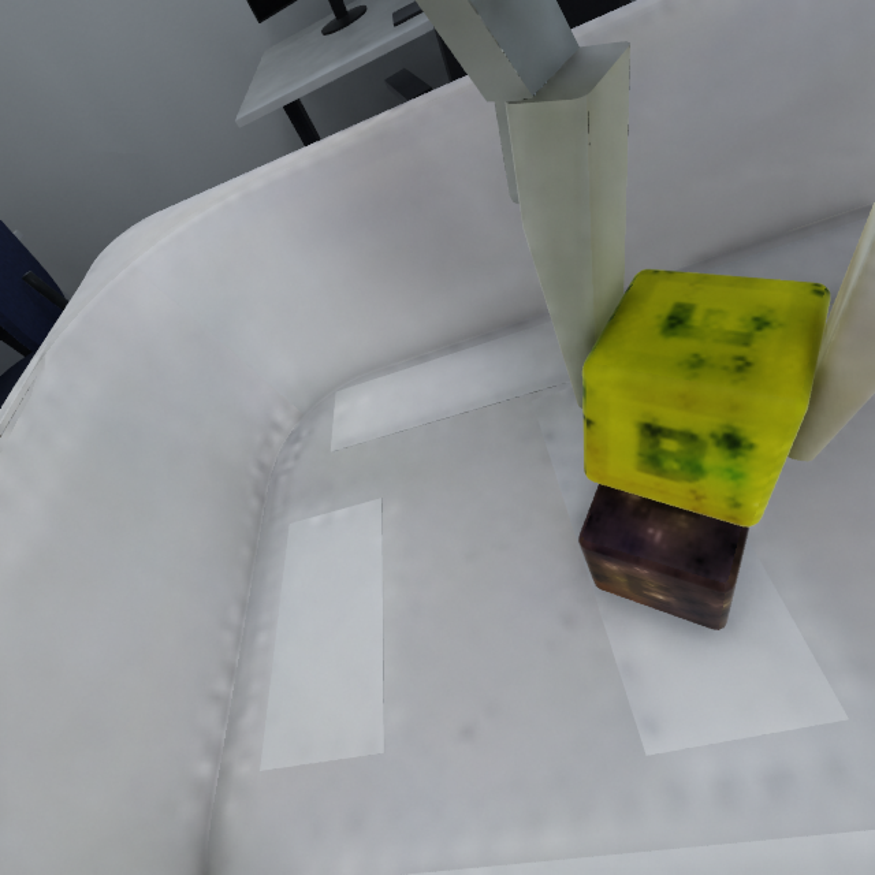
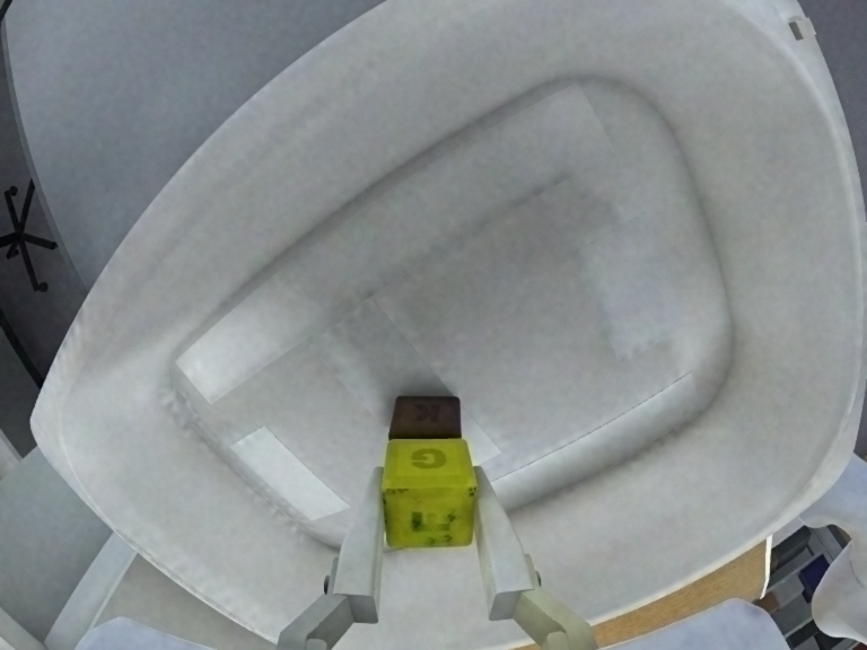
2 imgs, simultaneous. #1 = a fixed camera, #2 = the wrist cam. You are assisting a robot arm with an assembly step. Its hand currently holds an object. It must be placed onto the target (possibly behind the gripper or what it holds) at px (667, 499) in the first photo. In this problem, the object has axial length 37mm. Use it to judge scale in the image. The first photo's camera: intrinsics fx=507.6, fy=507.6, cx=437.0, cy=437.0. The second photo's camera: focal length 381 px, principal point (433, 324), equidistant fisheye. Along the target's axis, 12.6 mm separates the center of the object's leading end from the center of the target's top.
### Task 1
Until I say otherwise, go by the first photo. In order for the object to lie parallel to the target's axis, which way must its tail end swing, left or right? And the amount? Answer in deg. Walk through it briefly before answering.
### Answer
Leading end at (682, 449)
30 mm back along its center line: (702, 349)
If it were straight, that would be at (682, 365)
The difference has a component of 20.4 px right
At about 5.73 px/mm, that's 20.4 / 5.73 = 3.6 mm
Its tail end leans asin(3.6 / 30) = 7° that way, so its leading end points left
Answer: Left, 7 degrees

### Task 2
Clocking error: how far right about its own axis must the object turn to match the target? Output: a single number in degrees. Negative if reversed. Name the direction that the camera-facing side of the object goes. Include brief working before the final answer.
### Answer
Across its leading end, its midline runs from (608, 430) to (769, 470)
Matched to the target, that would run from (607, 431) to (769, 469)
So it's rolled about 1° left
Answer: 1

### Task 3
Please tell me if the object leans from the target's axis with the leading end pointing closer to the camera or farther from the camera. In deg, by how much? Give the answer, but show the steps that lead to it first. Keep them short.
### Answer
If it were straight, the object would be seen about 33° from end-on
It's seen about 42° from end-on
Its tail end leans 42 - 33 = 9° farther from the camera, so its leading end points closer to the camera
Answer: Closer, 9 degrees

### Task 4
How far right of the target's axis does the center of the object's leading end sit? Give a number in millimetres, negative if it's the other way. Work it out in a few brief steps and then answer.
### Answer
Leading end at (682, 449), target at (667, 499)
Gap along the axis ≈ 12.6 mm
Pushed straight on, it lands at (683, 475)
Its miss has a component of 16.1 px right
Scale that way ≈ 4.33 px/mm
Offset = 16.1 / 4.33 = 3.7 mm
Answer: 3.7

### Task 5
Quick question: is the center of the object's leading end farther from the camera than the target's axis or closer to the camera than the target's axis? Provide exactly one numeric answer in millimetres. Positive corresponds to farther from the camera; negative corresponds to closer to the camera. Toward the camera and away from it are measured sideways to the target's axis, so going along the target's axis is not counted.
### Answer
7.0
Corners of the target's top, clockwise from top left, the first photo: (618, 430), (762, 457), (730, 588), (576, 540)
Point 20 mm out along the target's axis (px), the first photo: (665, 457)
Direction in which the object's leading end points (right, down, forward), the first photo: [0.22, 0.67, 0.71]
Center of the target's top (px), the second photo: (425, 462)
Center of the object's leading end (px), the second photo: (427, 469)
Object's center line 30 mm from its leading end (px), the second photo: (429, 510)
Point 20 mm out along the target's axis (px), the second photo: (423, 490)
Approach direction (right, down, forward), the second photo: [0.03, -0.40, 0.92]
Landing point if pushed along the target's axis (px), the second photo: (428, 451)

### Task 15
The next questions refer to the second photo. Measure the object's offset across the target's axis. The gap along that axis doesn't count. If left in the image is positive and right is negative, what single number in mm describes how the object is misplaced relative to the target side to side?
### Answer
-1.3 mm

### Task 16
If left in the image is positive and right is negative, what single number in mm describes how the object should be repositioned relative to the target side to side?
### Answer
+1.3 mm
